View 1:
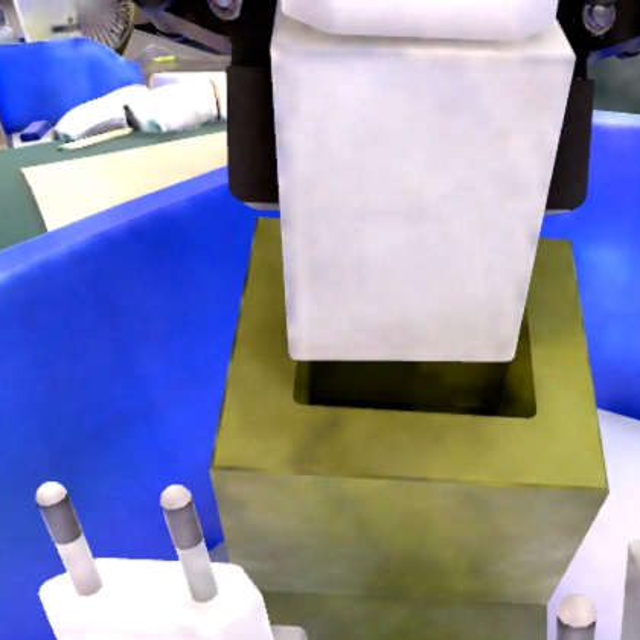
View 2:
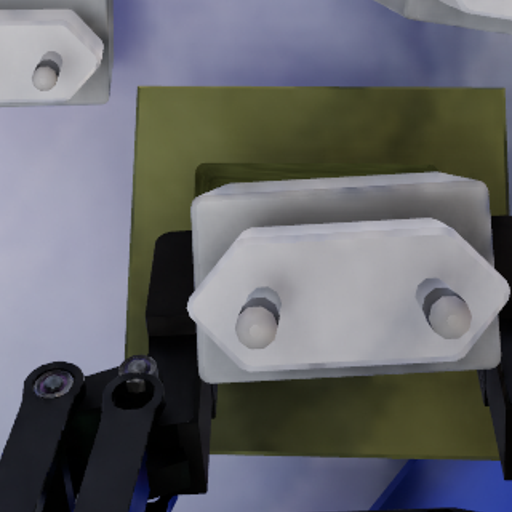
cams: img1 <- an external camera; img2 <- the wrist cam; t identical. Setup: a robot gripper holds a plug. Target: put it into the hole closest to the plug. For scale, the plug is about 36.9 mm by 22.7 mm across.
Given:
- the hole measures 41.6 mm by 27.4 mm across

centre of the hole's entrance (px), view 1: [416, 350]
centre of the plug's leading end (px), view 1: [399, 320]
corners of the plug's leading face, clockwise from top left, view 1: [293, 279], [496, 282], [515, 364], [288, 363]
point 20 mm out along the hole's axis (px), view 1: [427, 266]
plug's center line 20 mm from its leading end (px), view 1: [406, 216]
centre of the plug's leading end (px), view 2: [337, 248]
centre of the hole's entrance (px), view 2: [316, 245]
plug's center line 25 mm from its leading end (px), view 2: [340, 263]
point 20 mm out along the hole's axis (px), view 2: [313, 235]
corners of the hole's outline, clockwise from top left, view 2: [195, 162], [439, 164], [442, 332], [189, 328]
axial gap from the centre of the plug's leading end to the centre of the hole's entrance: 6.5 mm
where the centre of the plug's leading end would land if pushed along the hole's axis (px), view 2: [337, 250]
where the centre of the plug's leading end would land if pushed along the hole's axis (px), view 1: [396, 345]
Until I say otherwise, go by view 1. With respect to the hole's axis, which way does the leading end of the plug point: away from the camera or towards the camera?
towards
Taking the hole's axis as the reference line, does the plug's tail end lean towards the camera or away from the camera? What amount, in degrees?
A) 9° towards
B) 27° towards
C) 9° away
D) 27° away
C
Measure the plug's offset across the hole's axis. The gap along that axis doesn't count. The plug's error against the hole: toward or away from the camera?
Away
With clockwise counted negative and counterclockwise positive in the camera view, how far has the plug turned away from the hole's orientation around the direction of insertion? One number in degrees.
+4°
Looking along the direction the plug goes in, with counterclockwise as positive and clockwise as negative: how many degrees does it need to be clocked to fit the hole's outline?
-4°
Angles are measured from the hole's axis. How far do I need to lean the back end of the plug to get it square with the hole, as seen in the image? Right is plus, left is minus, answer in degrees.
2°
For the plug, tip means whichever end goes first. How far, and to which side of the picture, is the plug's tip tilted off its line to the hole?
2° to the right
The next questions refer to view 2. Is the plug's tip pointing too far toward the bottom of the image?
No
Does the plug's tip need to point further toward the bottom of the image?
Yes
